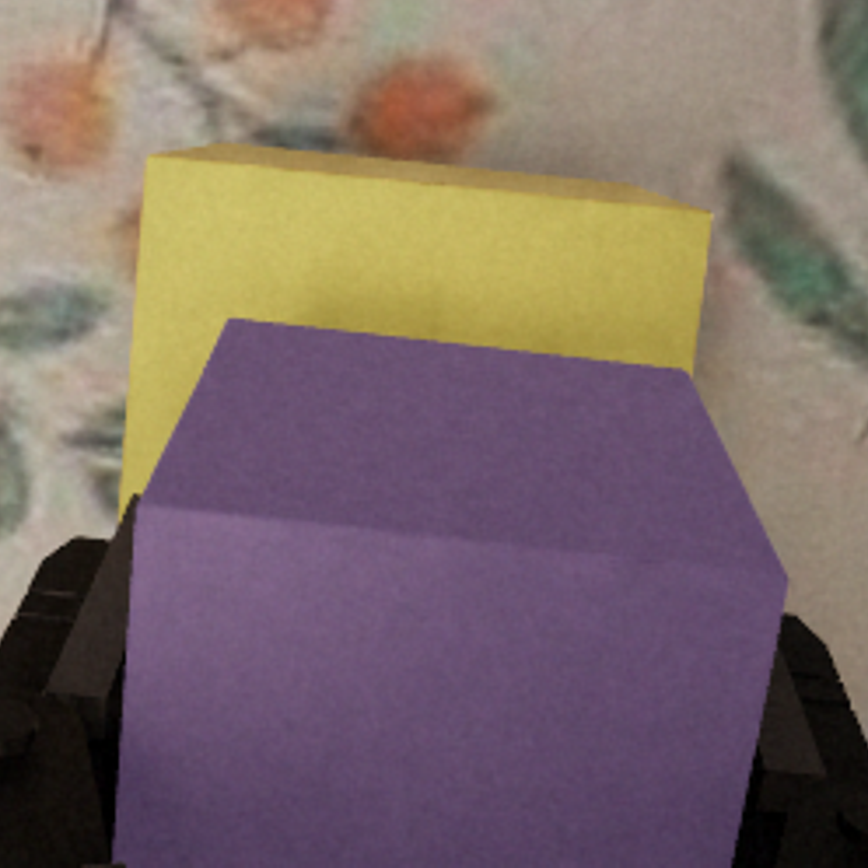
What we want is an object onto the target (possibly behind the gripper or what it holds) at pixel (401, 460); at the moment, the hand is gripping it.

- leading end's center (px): (431, 553)
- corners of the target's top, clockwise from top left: (143, 151), (716, 210), (646, 753), (100, 699)
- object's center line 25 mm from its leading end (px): (429, 666)
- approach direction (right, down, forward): [0.00, -0.13, 0.99]
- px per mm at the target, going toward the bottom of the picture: 7.8

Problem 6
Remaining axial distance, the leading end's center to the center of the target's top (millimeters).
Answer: Hard to tell from nearly end-on: probably 10 to 30 mm. A side view would settle it.
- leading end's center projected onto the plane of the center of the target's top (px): (429, 506)

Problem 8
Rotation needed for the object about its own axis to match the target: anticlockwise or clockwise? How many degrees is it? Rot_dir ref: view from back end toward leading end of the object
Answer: 1° anticlockwise

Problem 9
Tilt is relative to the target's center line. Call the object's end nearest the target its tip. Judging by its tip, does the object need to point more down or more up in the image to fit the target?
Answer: down

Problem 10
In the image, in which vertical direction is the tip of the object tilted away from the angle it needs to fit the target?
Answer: Up

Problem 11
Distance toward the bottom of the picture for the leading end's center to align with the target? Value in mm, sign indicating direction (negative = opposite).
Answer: -5.9

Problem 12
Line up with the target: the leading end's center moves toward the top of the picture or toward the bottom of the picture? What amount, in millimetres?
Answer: 5.9 mm up

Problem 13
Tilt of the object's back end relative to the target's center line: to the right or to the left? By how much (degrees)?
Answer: 1° left
